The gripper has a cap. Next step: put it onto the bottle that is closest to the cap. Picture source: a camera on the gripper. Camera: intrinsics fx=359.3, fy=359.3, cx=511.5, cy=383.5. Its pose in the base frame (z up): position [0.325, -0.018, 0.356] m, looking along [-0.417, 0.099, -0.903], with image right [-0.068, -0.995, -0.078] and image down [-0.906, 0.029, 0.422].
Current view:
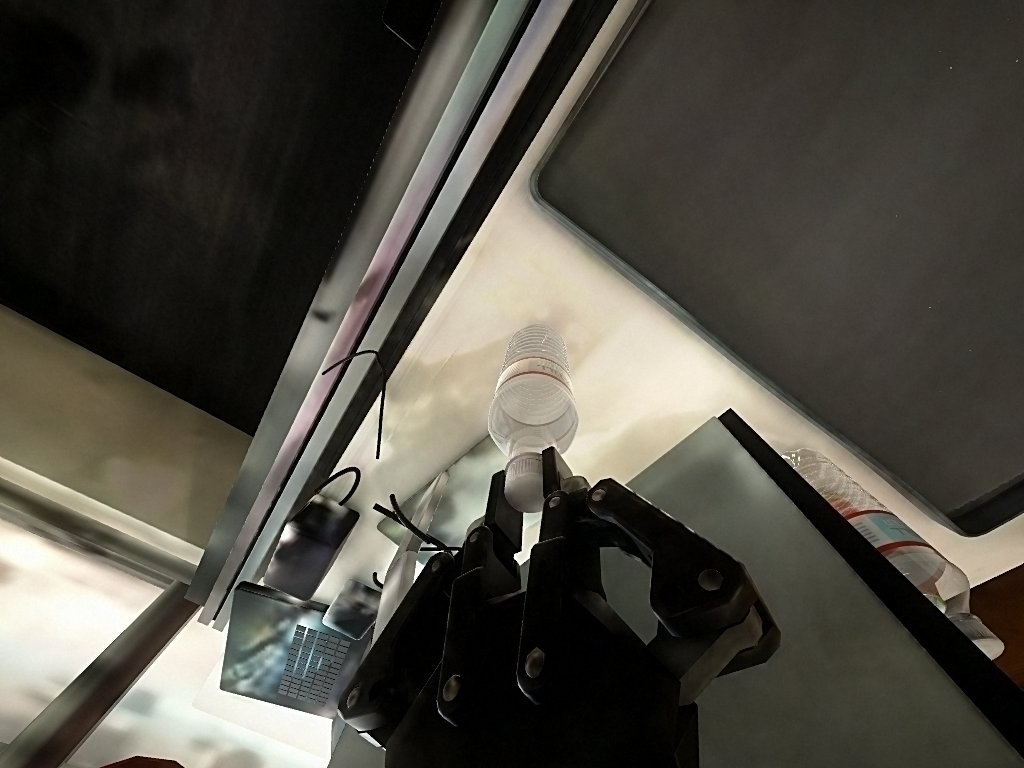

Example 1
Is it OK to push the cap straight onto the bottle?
Not yet. Move the cap 4 mm farther from the camera. Then push it straight on.

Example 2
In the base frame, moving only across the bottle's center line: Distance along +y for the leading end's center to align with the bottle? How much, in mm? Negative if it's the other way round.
0

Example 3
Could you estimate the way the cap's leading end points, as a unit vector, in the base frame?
[0.01, 0.02, -1.00]

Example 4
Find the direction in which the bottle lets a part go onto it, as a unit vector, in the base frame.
[0.00, 0.00, -1.00]

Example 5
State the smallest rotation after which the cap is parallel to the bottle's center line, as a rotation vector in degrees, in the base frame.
[-1, 0, 0]

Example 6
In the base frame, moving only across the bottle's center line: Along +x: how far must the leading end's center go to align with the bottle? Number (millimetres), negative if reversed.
-4

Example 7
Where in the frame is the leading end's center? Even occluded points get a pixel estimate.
[530, 472]

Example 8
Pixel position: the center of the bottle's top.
[530, 466]

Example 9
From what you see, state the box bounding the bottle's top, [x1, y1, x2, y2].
[510, 449, 550, 481]

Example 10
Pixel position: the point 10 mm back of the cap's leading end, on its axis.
[530, 485]

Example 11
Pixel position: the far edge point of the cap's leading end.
[529, 492]

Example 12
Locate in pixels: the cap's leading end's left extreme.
[504, 471]

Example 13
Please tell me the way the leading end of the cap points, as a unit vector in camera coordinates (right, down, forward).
[0.05, -0.43, 0.90]

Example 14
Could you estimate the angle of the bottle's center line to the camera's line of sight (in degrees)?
37.8

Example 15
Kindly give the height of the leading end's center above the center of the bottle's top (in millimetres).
10

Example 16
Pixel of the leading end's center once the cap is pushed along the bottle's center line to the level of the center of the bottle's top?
[531, 460]

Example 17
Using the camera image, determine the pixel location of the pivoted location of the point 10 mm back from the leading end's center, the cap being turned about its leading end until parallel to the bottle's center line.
[530, 485]
